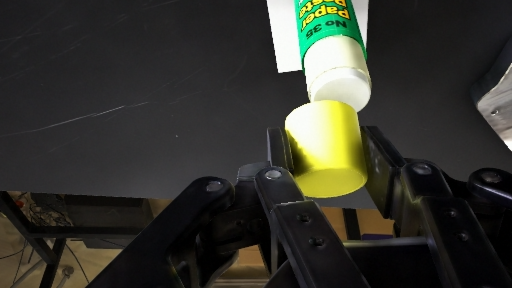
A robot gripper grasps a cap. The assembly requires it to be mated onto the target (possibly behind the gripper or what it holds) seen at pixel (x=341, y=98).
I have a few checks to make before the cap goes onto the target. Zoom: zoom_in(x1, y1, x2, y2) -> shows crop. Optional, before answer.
zoom_in(240, 40, 430, 230)
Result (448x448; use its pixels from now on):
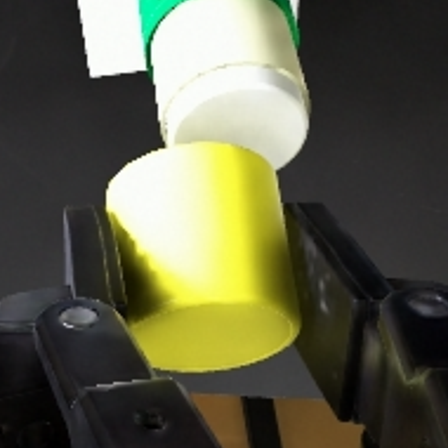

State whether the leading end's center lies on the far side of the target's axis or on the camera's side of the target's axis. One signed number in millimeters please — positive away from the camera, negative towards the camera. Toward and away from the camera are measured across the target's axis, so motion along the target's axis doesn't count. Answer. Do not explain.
3.9
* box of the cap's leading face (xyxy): [106, 142, 276, 233]
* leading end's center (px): (190, 191)
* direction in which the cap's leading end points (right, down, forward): [-0.03, -0.87, 0.49]
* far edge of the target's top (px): (245, 184)
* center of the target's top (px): (238, 138)
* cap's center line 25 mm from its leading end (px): (206, 317)
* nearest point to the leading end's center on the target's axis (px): (244, 166)

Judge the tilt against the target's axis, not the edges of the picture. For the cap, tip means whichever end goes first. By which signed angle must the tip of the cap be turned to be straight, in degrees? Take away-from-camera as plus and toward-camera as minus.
+10°
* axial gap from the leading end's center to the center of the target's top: 7.0 mm
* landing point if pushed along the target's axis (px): (186, 163)
